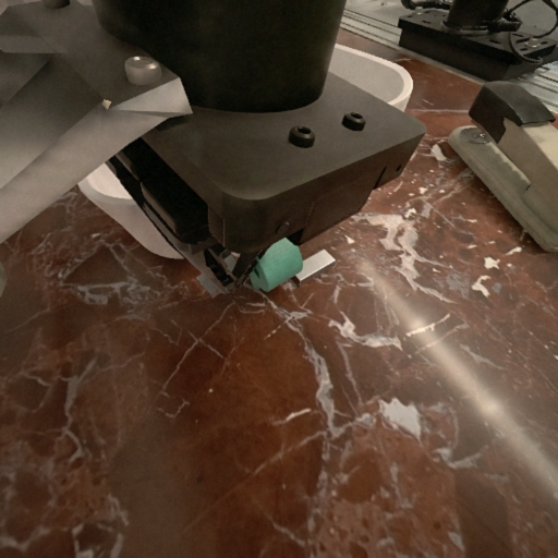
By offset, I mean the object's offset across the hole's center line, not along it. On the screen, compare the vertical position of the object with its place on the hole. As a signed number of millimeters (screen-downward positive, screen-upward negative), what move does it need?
+5 mm
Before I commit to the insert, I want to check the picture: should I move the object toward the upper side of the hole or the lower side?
Move it toward the lower side in the picture.
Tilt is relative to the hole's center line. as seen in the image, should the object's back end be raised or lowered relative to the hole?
it should be raised.
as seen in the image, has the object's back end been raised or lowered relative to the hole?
it's been lowered.
